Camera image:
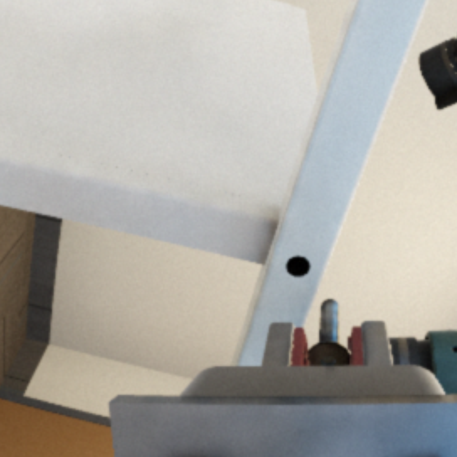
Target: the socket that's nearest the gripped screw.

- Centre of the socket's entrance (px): (298, 266)

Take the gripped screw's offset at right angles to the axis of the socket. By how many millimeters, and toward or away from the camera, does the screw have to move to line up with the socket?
8.3 mm toward the camera.

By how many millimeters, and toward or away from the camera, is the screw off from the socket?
8.3 mm away from the camera.

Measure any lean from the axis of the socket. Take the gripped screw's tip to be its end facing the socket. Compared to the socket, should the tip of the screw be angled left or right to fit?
Left.

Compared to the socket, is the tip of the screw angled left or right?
Right.
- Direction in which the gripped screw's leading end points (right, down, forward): [0.05, -0.51, 0.86]
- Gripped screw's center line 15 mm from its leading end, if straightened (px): (332, 340)
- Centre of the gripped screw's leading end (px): (329, 305)
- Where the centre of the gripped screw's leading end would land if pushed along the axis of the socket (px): (328, 291)

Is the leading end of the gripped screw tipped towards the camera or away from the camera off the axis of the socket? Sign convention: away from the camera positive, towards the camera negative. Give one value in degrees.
5

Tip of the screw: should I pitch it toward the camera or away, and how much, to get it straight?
Toward, 5°
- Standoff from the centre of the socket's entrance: 6.9 mm
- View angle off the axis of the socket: 31 degrees

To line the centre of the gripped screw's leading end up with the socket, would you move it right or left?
Left

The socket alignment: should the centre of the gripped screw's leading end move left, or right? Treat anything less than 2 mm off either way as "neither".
Left
